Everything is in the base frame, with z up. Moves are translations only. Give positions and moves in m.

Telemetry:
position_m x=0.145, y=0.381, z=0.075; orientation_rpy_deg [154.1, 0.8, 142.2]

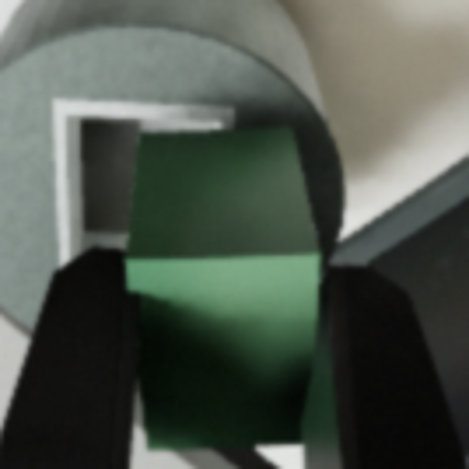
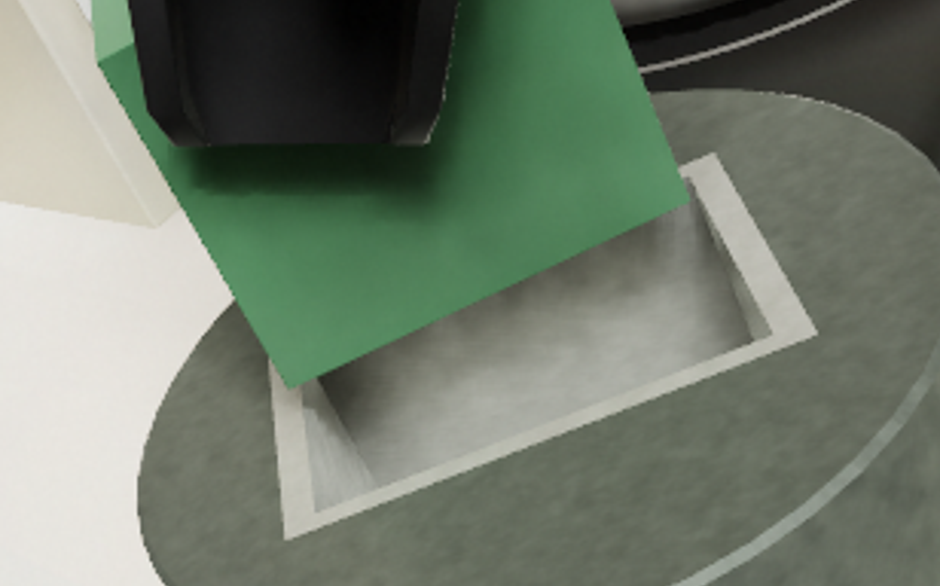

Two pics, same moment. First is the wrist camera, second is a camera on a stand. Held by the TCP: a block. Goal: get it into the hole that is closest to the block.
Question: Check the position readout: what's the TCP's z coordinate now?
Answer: 0.075 m
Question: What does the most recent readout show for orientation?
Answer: [154.1, 0.8, 142.2]
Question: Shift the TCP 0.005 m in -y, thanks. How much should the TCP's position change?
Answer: x=0.000, y=-0.005, z=0.000
